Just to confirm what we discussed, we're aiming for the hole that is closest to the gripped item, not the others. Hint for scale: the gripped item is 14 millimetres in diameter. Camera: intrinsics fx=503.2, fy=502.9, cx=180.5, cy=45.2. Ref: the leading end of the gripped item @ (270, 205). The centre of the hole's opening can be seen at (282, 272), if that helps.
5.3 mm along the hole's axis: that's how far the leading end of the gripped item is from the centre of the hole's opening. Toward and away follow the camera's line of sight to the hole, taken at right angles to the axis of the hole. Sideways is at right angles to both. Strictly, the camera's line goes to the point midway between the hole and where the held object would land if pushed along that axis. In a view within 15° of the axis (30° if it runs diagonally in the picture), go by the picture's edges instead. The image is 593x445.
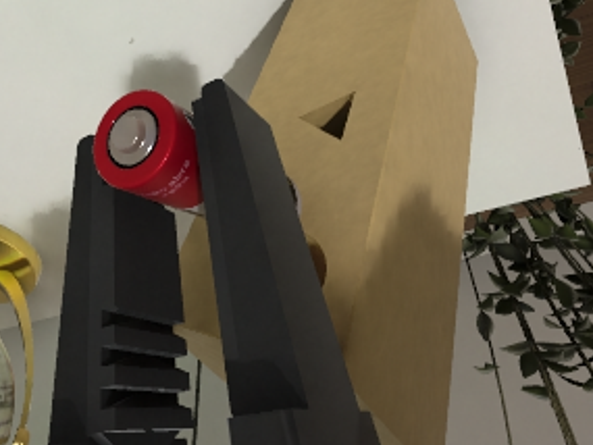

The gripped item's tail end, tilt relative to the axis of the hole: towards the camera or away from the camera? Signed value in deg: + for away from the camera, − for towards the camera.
-22

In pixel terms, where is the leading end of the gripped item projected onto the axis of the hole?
(269, 257)

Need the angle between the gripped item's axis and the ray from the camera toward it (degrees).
25

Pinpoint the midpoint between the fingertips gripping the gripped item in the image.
(174, 135)

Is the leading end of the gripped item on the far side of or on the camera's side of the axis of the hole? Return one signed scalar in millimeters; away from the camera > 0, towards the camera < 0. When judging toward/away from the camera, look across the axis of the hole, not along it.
9.6

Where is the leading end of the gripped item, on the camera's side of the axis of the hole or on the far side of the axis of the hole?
far side

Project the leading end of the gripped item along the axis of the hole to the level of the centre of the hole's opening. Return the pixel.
(282, 220)

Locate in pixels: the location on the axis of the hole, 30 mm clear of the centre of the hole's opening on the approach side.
(202, 178)
